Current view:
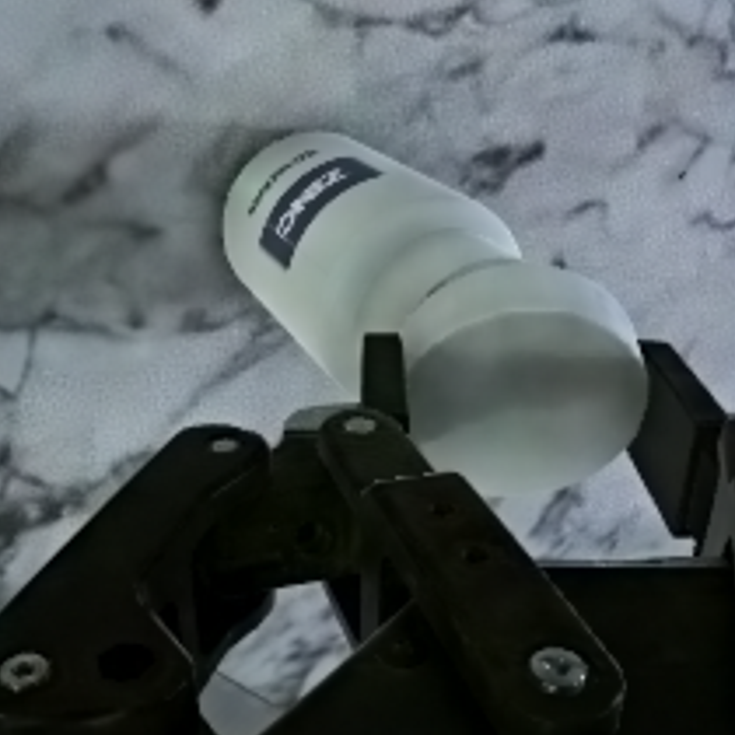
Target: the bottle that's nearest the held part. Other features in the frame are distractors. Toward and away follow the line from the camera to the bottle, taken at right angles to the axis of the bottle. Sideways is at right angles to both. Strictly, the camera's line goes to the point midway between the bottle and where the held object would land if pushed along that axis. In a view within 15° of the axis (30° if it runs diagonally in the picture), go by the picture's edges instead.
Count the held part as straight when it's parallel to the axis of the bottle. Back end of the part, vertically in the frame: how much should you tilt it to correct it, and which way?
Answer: 27°, up
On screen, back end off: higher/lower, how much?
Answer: Lower, 27°
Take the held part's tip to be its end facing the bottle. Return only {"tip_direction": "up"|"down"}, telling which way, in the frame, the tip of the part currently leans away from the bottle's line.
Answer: {"tip_direction": "up"}
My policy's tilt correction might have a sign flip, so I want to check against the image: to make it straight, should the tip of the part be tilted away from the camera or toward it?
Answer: The tip should be tilted toward the camera.
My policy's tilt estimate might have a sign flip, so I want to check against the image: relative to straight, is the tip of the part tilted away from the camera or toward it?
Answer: The tip is tilted away from the camera.
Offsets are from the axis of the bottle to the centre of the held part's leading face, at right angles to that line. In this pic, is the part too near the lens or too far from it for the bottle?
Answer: Too near
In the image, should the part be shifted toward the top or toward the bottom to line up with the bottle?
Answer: Toward the bottom
